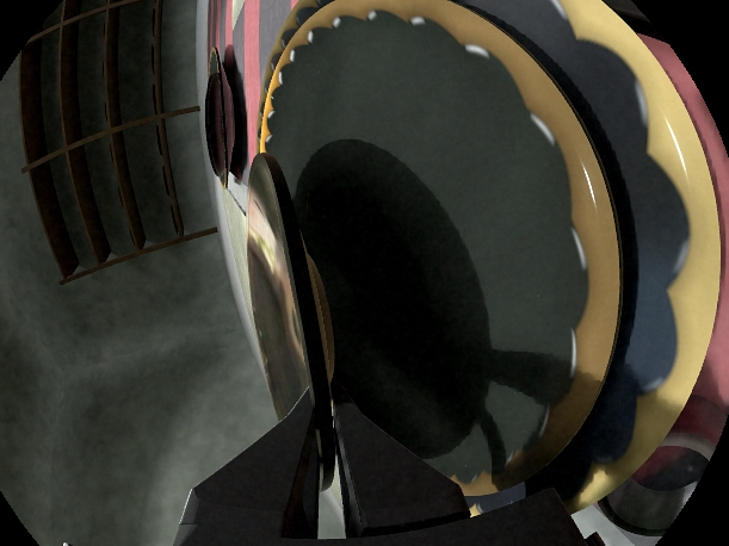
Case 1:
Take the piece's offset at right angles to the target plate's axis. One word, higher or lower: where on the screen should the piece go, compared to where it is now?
higher
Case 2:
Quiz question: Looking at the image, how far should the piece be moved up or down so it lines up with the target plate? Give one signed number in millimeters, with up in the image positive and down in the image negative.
+25.5 mm
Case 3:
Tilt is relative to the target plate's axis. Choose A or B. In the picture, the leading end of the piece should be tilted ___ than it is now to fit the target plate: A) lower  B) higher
B
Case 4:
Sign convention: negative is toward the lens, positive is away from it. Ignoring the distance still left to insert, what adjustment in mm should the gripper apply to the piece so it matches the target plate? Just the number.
-27.0
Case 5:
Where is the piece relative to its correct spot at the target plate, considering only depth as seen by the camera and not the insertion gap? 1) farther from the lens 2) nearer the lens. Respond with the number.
1
